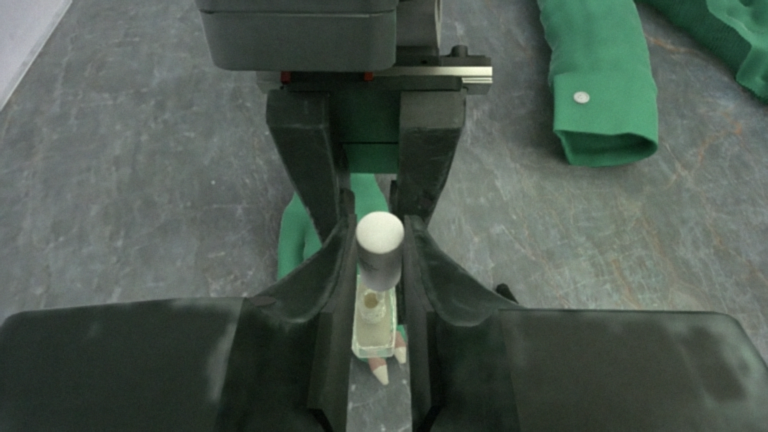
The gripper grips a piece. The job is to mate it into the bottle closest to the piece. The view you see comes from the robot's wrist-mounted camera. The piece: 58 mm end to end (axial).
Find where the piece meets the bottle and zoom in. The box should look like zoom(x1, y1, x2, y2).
zoom(330, 250, 430, 350)
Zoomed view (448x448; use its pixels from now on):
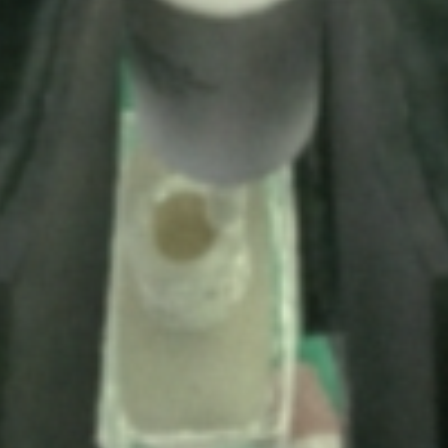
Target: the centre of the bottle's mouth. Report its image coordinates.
[184, 225]
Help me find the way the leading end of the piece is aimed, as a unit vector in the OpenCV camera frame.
[0.00, 0.53, 0.85]
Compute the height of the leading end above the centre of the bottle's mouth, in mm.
2.1
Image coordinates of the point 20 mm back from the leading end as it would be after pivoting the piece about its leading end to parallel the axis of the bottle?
[221, 145]
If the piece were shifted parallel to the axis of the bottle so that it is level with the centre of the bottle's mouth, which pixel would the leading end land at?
[227, 225]
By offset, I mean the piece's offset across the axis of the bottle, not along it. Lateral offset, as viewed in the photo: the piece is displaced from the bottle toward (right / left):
Right
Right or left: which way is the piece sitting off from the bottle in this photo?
right
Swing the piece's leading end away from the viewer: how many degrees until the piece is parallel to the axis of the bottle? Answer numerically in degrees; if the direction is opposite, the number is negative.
3
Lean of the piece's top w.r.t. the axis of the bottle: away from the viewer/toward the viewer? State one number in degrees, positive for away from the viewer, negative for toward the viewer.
3
